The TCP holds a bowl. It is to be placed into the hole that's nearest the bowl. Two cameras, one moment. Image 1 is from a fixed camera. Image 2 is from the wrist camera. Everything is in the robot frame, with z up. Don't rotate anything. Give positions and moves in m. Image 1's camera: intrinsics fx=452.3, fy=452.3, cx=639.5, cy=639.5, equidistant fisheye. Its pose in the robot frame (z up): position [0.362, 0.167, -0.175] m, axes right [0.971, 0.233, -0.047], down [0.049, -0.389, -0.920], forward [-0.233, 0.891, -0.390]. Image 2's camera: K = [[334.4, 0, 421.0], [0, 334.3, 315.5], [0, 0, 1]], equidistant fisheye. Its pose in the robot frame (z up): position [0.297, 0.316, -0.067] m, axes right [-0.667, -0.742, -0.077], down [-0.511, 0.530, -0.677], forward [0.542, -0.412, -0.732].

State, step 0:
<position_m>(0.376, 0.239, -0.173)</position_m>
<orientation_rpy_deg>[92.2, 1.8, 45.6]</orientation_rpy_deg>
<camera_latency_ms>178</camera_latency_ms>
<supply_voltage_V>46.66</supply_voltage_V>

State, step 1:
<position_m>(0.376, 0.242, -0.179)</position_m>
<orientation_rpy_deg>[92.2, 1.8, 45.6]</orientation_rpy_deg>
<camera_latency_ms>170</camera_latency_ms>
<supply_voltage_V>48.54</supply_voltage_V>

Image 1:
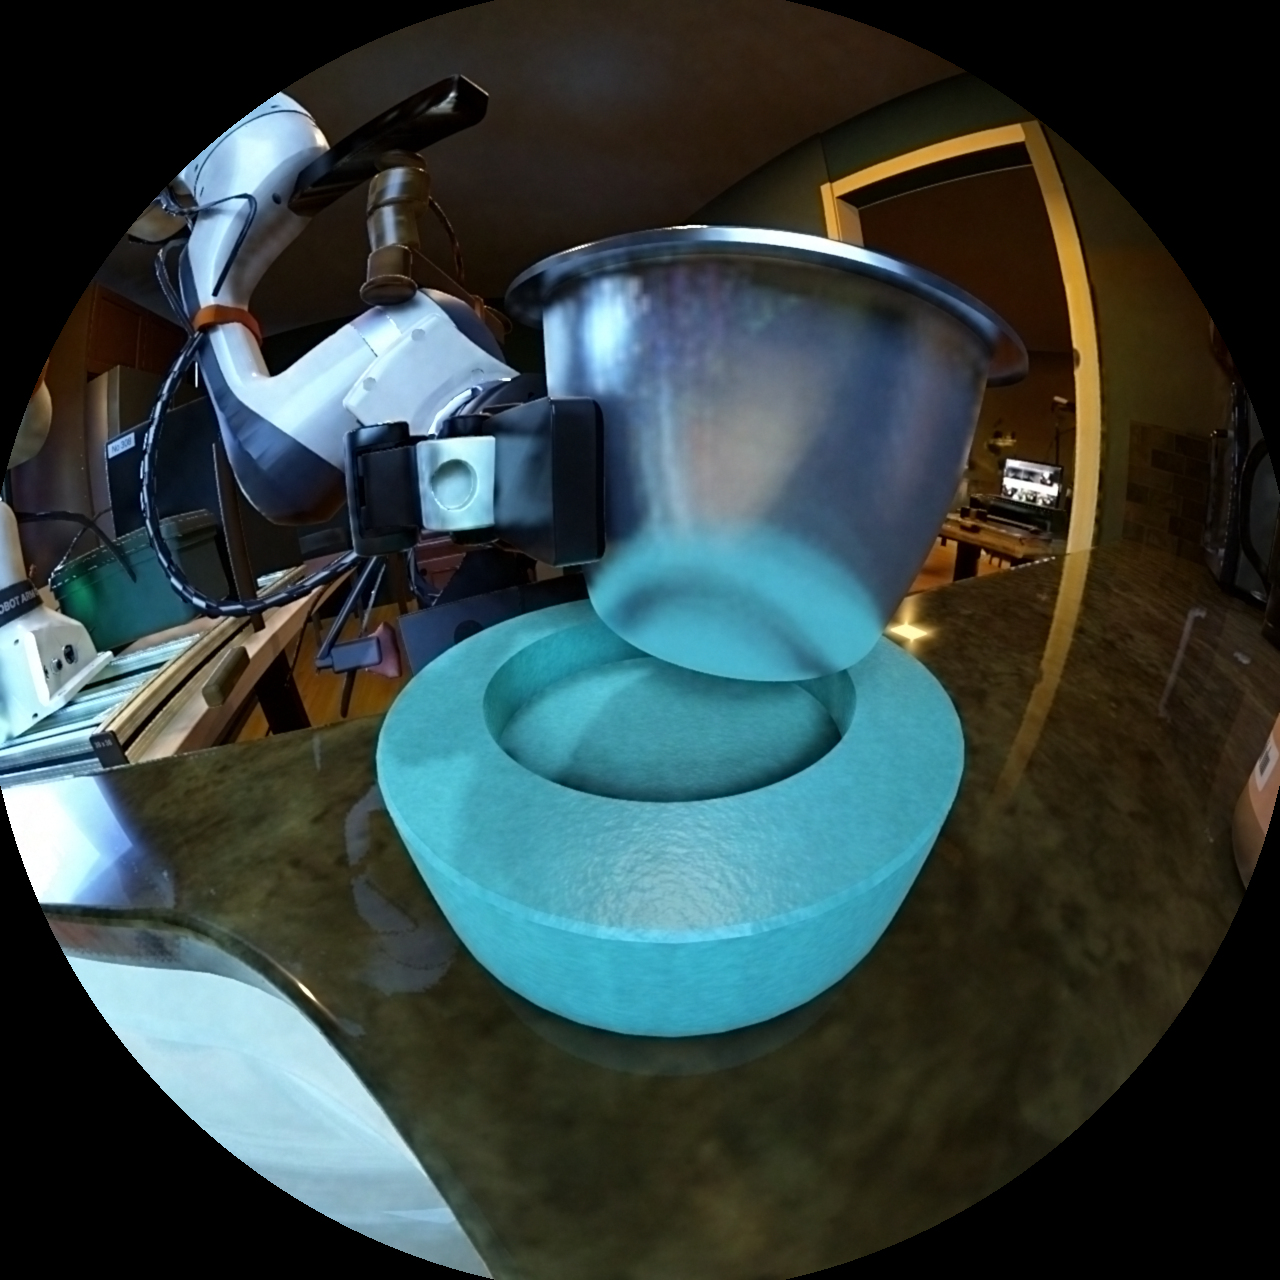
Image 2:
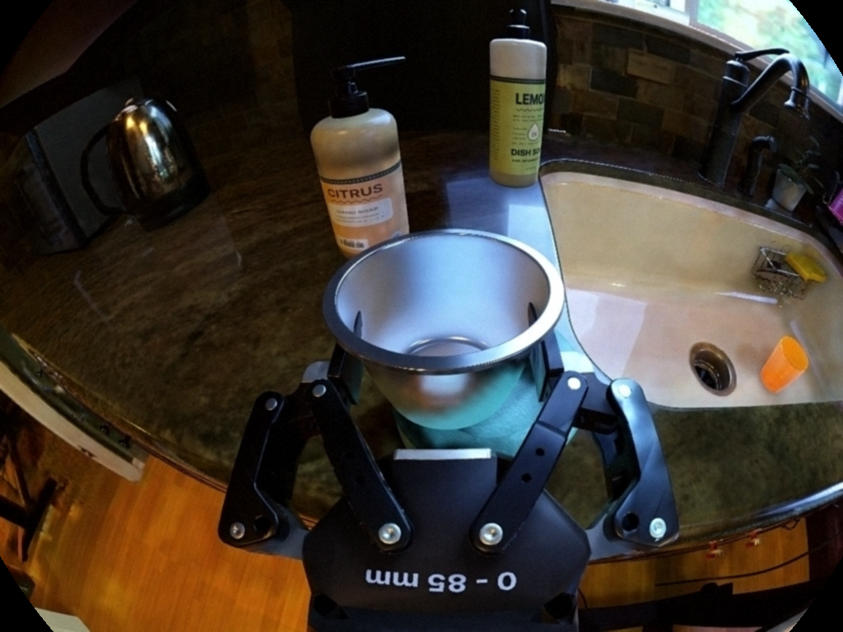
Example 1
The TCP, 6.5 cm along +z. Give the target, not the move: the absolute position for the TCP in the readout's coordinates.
(0.376, 0.242, -0.114)

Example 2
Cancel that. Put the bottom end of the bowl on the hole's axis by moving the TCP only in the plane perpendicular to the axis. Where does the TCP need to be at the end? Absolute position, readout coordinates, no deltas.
(0.365, 0.223, -0.179)

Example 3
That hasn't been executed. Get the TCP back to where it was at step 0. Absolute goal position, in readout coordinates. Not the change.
(0.376, 0.239, -0.173)
